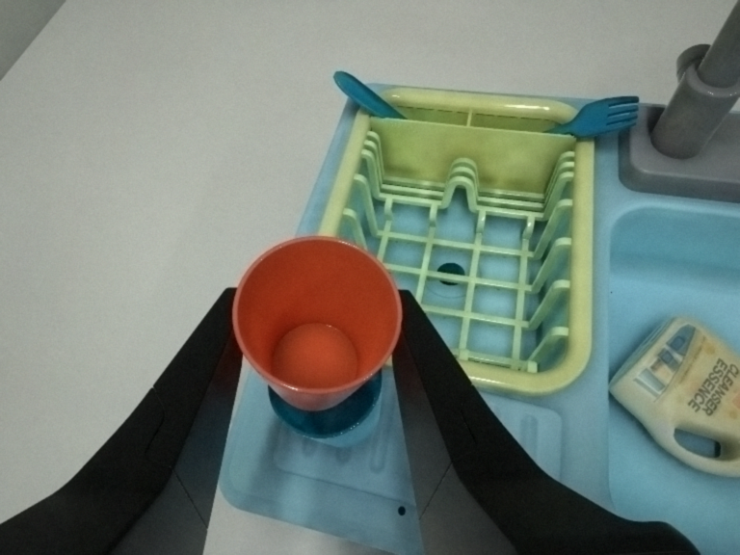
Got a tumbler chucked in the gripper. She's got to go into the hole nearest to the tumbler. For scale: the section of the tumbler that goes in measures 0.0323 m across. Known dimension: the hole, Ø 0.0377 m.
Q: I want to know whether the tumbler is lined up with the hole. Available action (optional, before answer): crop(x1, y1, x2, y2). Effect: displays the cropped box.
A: crop(190, 200, 450, 460)
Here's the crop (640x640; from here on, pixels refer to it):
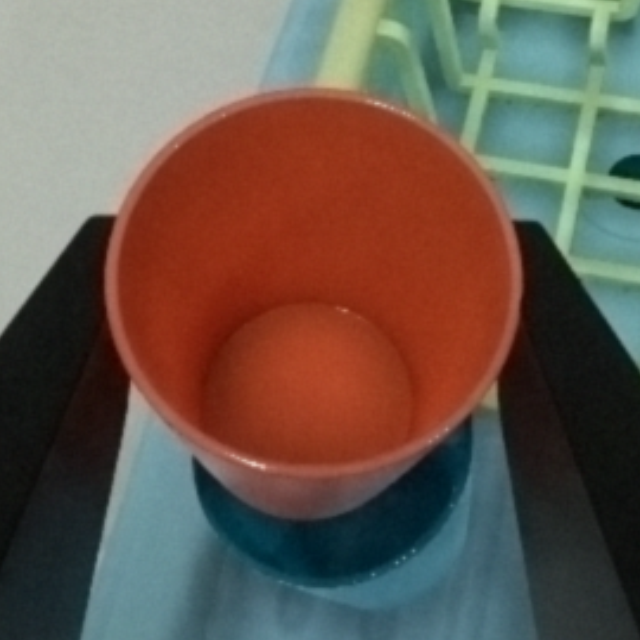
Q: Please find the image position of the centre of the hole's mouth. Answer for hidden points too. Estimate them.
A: [331, 438]
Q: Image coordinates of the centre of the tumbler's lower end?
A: [308, 407]
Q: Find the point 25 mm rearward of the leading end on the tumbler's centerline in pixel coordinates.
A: [312, 353]
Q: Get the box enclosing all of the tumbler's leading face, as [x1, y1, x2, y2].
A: [194, 301, 418, 521]
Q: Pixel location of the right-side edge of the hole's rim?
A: [465, 434]
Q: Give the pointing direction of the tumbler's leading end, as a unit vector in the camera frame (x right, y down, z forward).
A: [-0.12, 0.42, 0.90]
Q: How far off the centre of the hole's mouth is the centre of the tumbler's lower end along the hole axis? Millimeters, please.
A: 7.5 mm
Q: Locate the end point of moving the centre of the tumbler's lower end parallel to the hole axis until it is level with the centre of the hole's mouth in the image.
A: [318, 423]
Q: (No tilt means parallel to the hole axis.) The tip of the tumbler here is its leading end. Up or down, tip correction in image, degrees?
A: Down 3.0°
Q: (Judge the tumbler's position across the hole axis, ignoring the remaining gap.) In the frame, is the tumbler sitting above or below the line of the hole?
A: Above
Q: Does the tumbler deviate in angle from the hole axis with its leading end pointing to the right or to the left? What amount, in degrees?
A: 12.8 degrees left
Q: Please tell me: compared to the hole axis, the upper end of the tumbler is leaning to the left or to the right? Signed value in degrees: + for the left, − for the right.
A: -12.8
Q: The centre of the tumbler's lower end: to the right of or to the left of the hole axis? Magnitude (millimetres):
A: 1.9 mm left
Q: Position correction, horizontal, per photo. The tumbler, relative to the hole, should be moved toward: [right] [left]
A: Right
